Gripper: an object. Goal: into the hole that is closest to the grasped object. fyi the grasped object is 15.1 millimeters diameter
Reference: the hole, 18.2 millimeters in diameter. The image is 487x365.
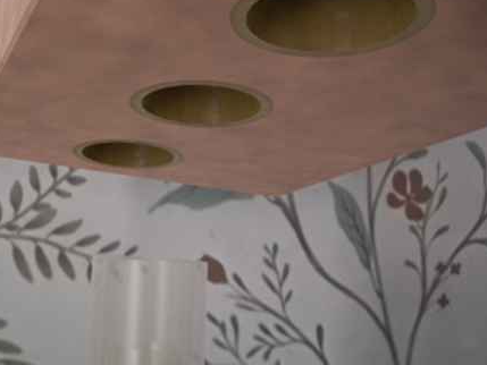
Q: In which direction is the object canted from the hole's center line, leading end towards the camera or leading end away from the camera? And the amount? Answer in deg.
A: towards, 7.6°

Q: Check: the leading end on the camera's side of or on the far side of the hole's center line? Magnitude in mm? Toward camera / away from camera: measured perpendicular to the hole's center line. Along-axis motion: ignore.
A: camera's side, 5.9 mm

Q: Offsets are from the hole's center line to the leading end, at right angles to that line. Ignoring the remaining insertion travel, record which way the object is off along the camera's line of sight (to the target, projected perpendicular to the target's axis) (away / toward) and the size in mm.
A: Toward, 5.9 mm

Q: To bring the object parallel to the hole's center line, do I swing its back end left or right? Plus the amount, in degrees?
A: right, 0.3°

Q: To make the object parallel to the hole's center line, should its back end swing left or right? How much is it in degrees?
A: right, 0.3°

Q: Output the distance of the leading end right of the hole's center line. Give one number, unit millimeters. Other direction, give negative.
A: -6.4

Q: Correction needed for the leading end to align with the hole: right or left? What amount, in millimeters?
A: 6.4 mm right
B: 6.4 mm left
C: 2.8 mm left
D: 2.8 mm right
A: A

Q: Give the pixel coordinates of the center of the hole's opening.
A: (200, 105)

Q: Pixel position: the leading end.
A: (150, 257)

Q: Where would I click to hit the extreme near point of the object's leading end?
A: (147, 258)

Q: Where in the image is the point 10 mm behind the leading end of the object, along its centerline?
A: (145, 339)

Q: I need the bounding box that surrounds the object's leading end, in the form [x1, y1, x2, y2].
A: [93, 254, 207, 261]

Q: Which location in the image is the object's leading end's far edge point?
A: (151, 257)

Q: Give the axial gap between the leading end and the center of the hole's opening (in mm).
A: 23.6 mm

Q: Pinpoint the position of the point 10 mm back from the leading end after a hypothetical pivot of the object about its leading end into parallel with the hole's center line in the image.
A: (146, 339)

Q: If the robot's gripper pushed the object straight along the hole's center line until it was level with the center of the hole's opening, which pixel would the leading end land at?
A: (158, 90)
